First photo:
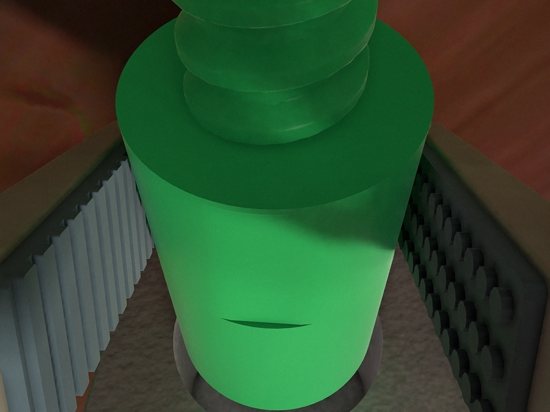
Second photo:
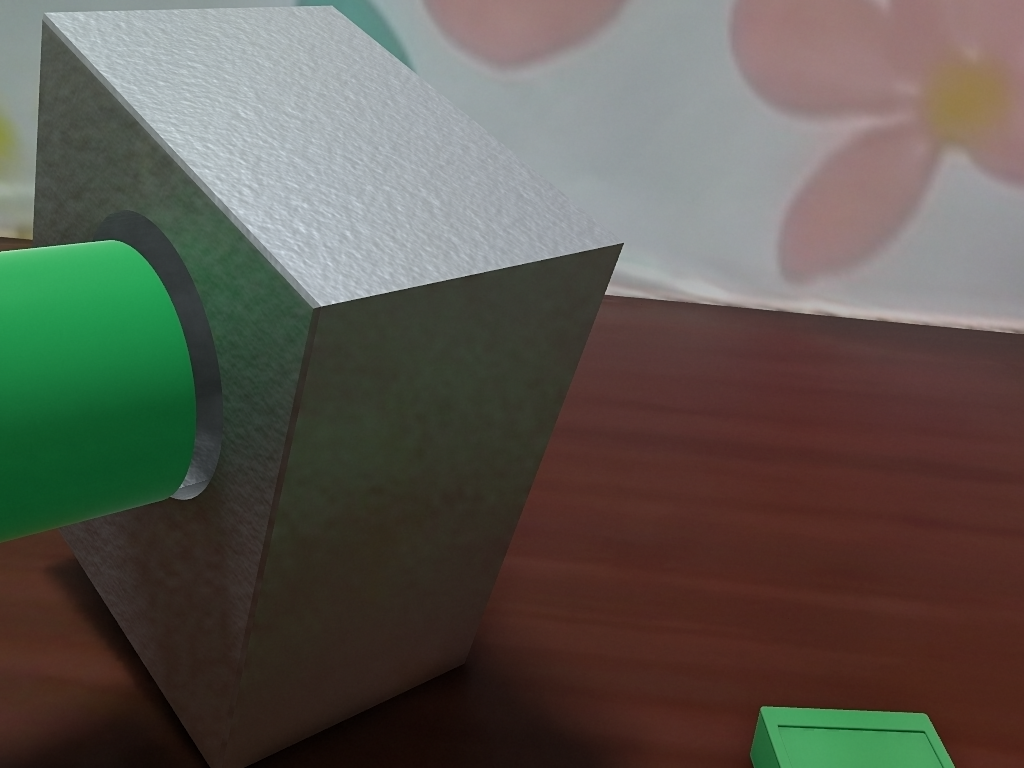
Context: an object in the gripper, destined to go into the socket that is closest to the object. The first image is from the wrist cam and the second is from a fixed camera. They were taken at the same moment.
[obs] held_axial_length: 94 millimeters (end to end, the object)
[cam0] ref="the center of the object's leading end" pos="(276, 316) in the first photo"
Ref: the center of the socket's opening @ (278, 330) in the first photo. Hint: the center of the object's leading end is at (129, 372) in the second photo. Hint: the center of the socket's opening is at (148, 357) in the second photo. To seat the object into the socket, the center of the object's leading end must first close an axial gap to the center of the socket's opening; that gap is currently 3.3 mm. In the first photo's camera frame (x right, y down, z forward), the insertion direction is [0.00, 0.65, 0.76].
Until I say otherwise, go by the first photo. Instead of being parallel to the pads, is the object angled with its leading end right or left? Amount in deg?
0°

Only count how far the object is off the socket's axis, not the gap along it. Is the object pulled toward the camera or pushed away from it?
pushed

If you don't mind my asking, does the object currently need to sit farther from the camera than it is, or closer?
closer

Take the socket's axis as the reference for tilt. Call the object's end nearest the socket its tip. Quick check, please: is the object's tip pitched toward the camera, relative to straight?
No

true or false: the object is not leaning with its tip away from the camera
false
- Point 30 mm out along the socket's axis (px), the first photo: (278, 252)
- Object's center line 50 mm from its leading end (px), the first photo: (275, 168)
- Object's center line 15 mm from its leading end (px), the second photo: (36, 389)
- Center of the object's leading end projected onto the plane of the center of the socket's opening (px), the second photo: (148, 368)
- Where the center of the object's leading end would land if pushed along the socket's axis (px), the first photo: (276, 323)
